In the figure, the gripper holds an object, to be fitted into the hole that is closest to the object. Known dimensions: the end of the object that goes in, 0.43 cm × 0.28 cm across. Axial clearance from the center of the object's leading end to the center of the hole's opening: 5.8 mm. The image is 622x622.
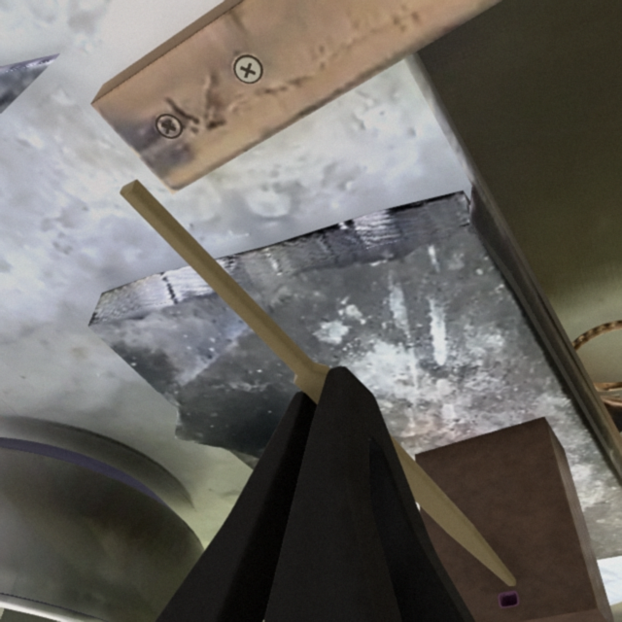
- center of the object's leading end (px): (512, 582)
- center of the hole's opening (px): (508, 599)
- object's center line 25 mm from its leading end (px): (483, 552)
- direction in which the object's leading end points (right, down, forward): [0.53, 0.60, 0.60]
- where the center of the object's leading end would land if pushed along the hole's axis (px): (518, 588)

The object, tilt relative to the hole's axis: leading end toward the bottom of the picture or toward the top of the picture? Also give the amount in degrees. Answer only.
1.2° up

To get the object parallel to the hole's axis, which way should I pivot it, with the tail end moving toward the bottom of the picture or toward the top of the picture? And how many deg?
1.2° up

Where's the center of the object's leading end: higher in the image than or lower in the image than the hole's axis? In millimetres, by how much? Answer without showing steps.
2 mm higher

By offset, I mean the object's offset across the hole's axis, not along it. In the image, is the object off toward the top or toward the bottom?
Top

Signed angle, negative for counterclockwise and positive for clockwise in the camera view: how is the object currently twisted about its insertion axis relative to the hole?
7.0°

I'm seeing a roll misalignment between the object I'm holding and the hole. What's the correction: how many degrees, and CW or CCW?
7.0° CCW
